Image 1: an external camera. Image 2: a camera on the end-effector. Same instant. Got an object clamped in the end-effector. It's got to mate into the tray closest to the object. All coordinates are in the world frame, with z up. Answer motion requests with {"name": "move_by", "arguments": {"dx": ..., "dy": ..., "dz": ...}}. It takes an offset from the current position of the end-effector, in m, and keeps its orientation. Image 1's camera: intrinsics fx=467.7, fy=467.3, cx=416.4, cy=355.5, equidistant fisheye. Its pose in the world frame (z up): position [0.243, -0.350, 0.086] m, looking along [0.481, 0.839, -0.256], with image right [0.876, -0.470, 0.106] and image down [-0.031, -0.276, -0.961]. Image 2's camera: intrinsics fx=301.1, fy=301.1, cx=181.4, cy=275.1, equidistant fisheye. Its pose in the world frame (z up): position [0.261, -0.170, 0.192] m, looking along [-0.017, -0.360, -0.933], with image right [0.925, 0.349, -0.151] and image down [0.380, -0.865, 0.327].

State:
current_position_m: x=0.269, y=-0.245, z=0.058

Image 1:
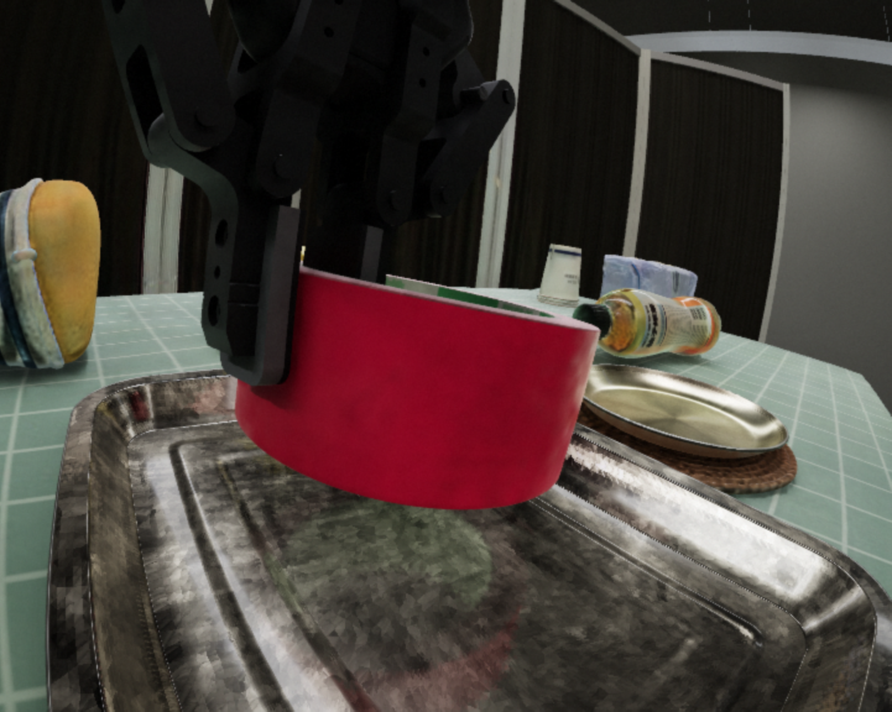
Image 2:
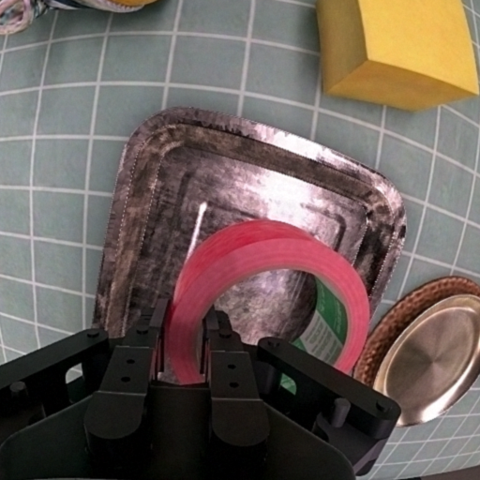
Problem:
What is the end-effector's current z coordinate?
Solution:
0.058 m
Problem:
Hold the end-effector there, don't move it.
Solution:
{"name": "move_by", "arguments": {"dx": 0.000, "dy": 0.000, "dz": 0.000}}
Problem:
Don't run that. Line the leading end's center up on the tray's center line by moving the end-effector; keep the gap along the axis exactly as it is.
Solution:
{"name": "move_by", "arguments": {"dx": -0.007, "dy": -0.029, "dz": 0.000}}
